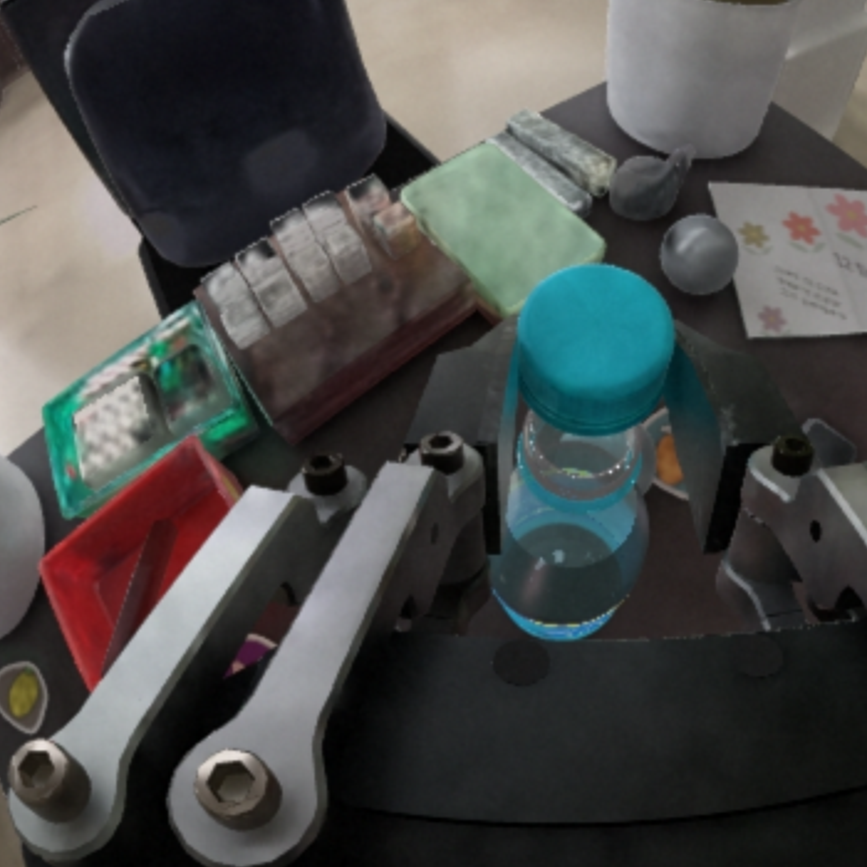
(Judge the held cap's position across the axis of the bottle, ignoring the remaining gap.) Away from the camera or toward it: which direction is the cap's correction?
Toward the camera.
